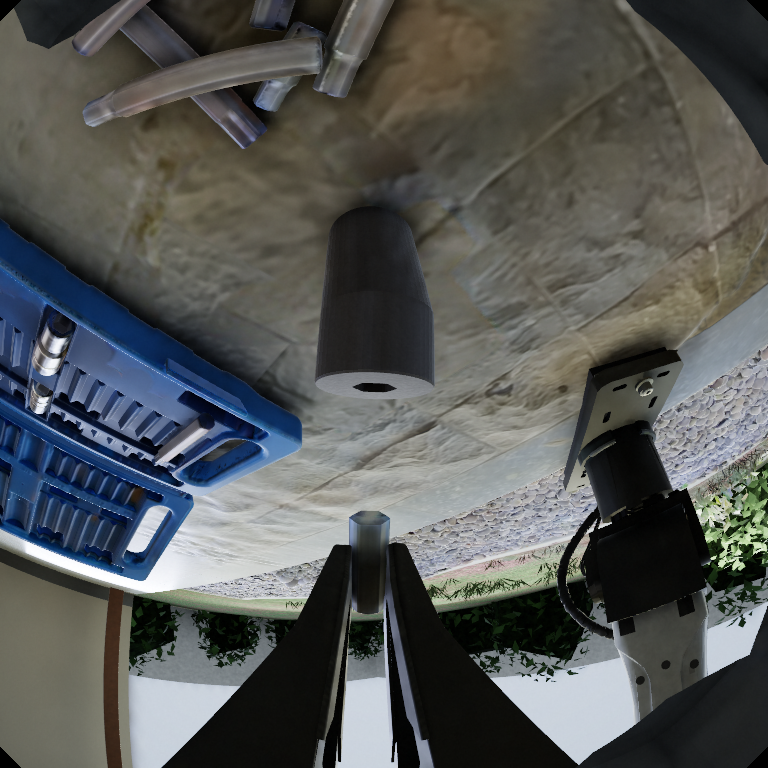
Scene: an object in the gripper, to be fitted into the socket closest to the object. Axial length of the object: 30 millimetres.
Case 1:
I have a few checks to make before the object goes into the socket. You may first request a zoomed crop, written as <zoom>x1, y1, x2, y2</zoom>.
<zoom>150, 330, 510, 690</zoom>
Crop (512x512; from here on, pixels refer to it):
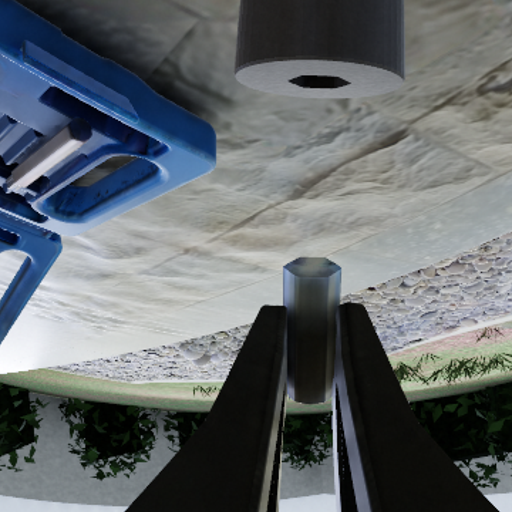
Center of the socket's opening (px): (319,82)
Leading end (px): (312,264)
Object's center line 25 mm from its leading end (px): (310,373)
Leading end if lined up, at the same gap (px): (313,265)
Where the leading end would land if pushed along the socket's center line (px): (318,84)
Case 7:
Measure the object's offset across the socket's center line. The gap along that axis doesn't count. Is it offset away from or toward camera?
Away
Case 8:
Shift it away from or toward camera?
Toward
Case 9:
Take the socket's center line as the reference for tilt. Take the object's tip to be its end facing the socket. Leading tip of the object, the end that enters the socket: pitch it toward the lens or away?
Away
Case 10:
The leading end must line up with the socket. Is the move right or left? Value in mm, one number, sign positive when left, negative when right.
-0.2
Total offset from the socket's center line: 2.0 mm
